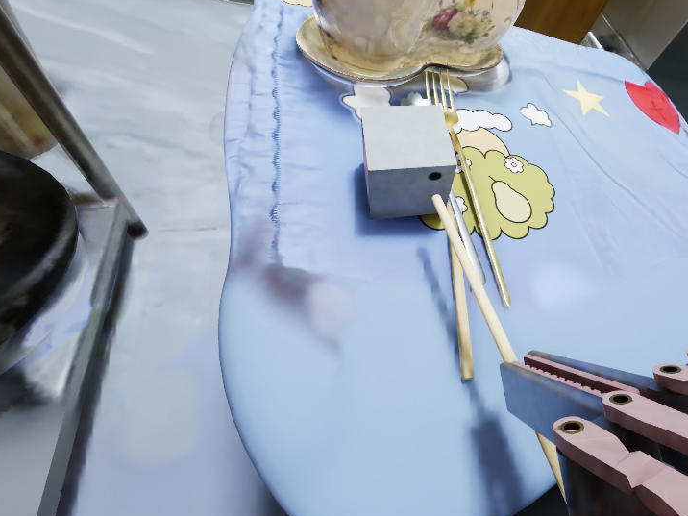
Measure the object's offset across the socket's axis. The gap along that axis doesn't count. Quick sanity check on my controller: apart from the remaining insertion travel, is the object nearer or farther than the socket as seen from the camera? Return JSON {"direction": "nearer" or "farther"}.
{"direction": "farther"}
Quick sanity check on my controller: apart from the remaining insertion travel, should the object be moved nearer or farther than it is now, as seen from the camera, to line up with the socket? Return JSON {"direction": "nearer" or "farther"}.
{"direction": "nearer"}
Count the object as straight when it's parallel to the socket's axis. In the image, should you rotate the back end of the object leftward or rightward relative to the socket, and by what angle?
Leftward, 10°
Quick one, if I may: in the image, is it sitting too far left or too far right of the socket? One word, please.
left
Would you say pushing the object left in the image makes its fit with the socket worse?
Yes
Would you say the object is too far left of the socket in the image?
Yes
